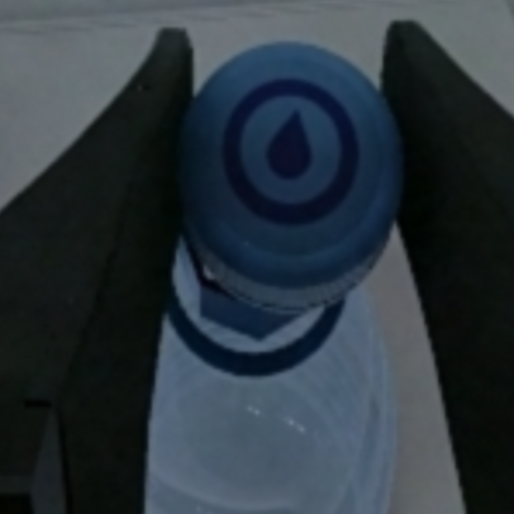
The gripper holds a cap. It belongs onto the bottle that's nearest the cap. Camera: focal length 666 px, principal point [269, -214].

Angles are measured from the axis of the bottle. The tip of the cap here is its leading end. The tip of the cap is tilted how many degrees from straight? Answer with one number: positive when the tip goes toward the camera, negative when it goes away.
-13°

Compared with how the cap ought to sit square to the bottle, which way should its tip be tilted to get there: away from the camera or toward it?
Toward it

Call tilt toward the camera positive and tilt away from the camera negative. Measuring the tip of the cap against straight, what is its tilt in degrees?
-13°

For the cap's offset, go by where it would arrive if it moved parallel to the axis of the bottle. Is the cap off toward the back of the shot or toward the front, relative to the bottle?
Toward the front

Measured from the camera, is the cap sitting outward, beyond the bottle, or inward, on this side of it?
Inward

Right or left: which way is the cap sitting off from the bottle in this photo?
right
